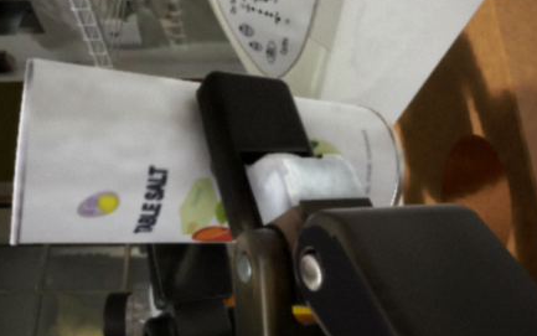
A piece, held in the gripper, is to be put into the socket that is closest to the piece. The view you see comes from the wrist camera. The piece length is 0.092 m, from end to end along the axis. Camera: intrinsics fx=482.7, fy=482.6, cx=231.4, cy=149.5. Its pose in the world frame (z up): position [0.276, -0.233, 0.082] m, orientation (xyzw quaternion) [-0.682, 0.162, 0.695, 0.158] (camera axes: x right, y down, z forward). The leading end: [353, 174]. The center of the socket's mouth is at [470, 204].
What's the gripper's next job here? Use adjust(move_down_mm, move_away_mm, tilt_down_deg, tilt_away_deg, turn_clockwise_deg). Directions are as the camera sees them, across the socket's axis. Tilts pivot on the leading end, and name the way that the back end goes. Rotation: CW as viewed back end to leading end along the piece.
adjust(9.3, 1.2, 4, 26, 0)

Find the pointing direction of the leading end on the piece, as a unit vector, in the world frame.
[-0.43, 0.10, -0.90]

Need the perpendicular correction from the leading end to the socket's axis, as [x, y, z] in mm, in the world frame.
[-4.5, -8.2, 0.0]

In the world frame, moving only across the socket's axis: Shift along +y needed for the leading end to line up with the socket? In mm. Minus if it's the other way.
-8.2
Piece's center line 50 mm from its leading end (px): [197, 160]
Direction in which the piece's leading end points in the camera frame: [0.91, 0.09, 0.42]
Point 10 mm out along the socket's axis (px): [437, 204]
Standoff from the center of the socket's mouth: 34.7 mm
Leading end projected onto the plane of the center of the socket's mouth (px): [471, 173]
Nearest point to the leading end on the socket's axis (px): [353, 205]
